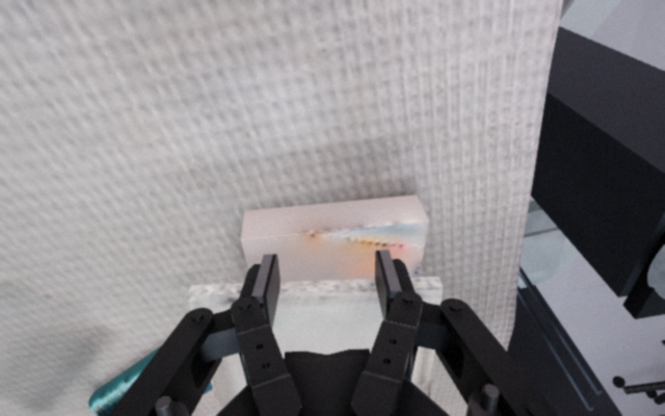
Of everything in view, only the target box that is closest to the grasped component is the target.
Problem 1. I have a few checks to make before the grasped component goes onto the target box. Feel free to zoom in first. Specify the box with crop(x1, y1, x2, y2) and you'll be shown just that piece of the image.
crop(130, 36, 510, 416)
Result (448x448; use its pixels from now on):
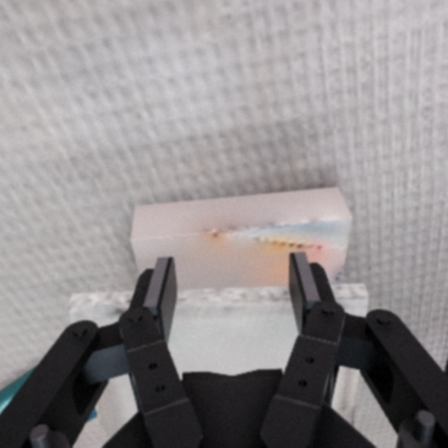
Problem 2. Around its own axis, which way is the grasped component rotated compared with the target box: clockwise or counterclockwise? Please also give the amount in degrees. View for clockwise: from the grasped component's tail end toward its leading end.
Clockwise, 1°
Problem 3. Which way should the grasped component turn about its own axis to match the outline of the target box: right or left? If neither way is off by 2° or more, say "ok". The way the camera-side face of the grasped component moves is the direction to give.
ok
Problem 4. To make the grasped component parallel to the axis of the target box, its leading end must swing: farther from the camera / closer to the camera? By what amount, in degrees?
Closer, 8°
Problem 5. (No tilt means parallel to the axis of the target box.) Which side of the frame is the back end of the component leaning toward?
Left
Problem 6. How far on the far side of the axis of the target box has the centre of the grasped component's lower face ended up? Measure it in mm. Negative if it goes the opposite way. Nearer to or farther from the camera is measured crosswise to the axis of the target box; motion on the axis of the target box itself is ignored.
+3.6
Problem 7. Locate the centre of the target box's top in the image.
(245, 287)
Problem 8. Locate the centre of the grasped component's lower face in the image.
(225, 359)
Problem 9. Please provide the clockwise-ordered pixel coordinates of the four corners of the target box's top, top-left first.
(129, 238), (353, 218), (335, 324), (155, 344)
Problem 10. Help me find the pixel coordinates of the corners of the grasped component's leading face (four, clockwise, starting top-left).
(70, 290), (370, 281), (348, 415), (106, 422)
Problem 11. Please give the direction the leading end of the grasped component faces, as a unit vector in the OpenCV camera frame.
[-0.02, -0.51, 0.86]
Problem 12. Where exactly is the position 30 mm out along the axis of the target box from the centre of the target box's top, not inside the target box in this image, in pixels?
(251, 328)
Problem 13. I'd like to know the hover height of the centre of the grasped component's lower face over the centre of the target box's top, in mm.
44.8 mm
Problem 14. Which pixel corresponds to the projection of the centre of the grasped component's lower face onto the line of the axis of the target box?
(254, 351)
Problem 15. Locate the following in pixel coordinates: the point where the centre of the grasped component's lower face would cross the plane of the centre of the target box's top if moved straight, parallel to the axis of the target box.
(219, 294)
